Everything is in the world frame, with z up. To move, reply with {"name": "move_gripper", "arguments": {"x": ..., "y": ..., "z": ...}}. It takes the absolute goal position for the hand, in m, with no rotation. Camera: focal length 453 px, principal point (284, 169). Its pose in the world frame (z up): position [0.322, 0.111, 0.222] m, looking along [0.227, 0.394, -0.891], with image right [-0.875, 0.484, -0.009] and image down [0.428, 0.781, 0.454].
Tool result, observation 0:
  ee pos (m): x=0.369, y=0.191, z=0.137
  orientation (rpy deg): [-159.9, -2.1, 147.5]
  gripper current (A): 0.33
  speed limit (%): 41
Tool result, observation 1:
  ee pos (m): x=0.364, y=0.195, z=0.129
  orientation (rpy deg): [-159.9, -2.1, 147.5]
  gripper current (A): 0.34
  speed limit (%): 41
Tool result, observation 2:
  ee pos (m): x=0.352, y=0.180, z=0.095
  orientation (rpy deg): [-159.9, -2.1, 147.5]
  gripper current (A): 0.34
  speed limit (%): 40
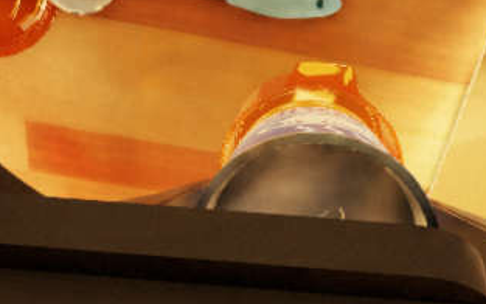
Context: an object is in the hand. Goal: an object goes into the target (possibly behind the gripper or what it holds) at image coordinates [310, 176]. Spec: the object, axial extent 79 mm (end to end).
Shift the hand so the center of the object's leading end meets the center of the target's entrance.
{"name": "move_gripper", "arguments": {"x": 0.354, "y": 0.185, "z": 0.086}}

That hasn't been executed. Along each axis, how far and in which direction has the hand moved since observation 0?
x=-0.017, y=-0.011, z=-0.042

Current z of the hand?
0.095

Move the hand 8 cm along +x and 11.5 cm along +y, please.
{"name": "move_gripper", "arguments": {"x": 0.432, "y": 0.295, "z": 0.095}}
